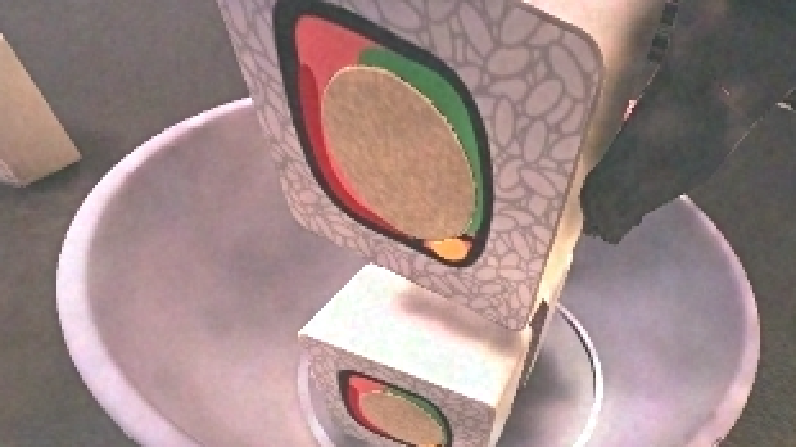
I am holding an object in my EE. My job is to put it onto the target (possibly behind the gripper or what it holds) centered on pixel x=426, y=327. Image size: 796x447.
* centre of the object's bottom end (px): (467, 272)
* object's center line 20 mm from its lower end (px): (474, 188)
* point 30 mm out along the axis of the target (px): (422, 171)
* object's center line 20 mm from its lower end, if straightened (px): (474, 181)
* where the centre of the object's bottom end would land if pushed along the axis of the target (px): (466, 280)
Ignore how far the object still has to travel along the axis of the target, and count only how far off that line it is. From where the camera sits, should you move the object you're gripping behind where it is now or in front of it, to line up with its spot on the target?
In front
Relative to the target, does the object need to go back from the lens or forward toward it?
Forward toward the lens, 13.9 mm.
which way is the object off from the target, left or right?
right
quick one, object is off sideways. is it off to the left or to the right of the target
to the right
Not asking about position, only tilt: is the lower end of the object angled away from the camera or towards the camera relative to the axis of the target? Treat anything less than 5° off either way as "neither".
away
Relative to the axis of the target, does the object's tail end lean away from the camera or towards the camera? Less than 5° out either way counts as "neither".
towards
